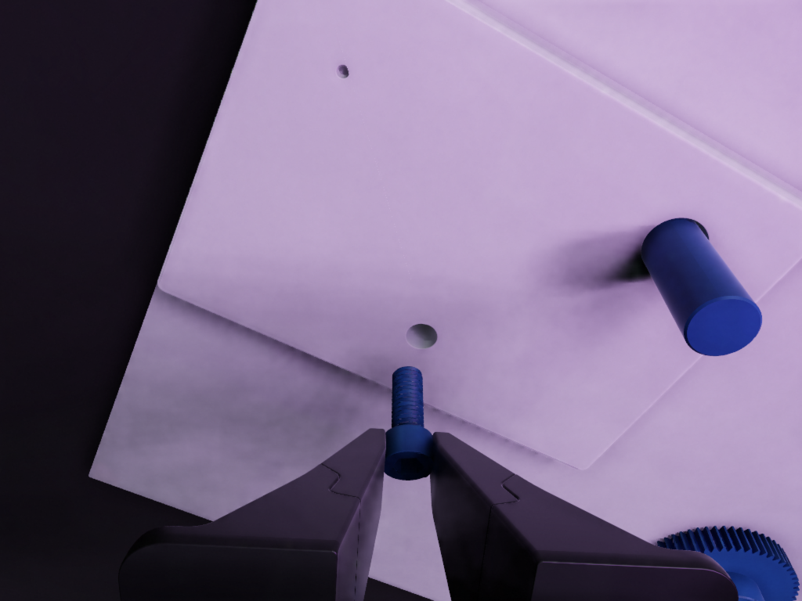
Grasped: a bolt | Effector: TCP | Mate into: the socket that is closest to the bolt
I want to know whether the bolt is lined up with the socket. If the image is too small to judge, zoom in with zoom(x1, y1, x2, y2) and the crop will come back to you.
zoom(330, 270, 520, 460)
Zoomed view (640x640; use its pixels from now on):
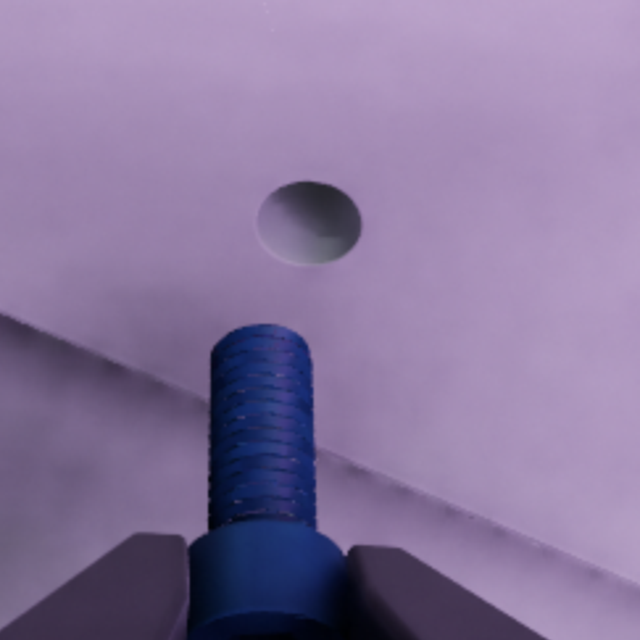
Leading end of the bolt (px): [261, 357]
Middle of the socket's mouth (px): [308, 225]
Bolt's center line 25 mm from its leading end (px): [266, 624]
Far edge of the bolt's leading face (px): [258, 390]
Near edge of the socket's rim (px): [311, 182]
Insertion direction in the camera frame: [0.06, -0.55, 0.84]
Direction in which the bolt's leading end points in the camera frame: [-0.01, -0.69, 0.73]
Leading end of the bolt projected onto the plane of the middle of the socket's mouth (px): [271, 226]

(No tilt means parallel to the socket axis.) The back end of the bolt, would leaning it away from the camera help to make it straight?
No

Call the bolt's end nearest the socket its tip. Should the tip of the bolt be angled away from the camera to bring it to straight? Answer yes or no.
yes

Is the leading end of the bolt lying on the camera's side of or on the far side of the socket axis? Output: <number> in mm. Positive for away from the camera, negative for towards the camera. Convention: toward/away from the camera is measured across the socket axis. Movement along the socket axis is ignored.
0

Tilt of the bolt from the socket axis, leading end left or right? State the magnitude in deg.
Left, 4 degrees
